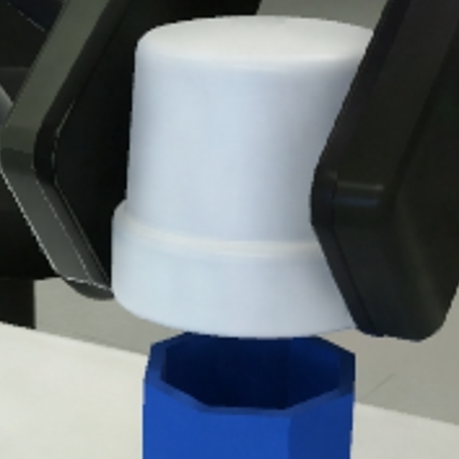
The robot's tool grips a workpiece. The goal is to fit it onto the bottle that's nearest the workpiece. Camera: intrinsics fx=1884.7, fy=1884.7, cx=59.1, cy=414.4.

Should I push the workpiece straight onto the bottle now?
Not yet. Tilt the workpiece's upper end 6 degrees towards the camera, pivoting on its leading end. Then slide it straight on.
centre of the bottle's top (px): [250, 367]
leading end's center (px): [254, 293]
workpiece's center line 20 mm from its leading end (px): [261, 69]
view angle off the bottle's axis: 64 degrees
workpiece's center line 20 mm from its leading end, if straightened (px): [262, 76]
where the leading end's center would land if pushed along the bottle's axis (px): [252, 366]
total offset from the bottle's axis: 0 mm
